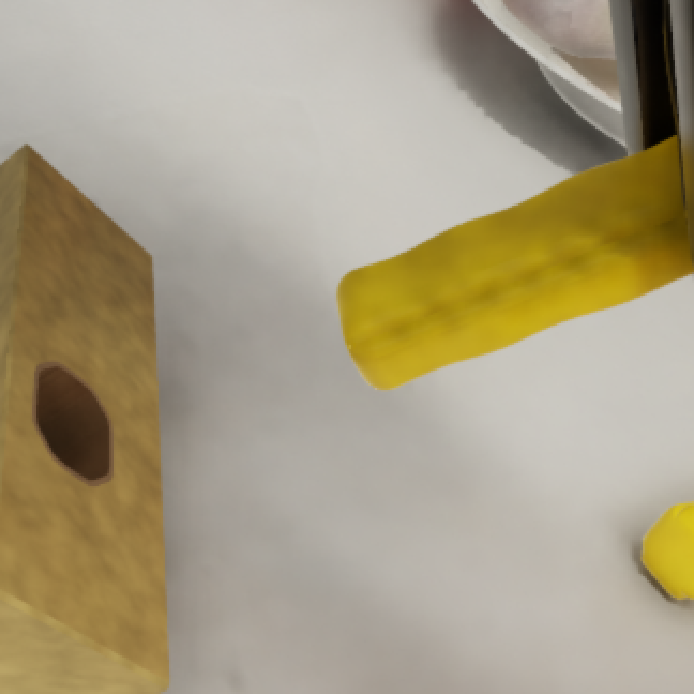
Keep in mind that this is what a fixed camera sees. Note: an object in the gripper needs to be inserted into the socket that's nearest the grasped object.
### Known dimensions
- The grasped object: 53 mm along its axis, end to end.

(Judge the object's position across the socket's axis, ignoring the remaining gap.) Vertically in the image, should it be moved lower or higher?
Higher
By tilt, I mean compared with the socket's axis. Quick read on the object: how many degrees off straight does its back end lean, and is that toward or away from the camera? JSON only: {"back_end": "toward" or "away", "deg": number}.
{"back_end": "away", "deg": 7}
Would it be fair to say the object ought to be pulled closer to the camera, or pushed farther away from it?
pulled
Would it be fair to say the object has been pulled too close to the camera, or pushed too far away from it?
pushed
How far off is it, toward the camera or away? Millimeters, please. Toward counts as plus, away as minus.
-6.4 mm
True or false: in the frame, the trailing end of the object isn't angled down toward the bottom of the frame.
False
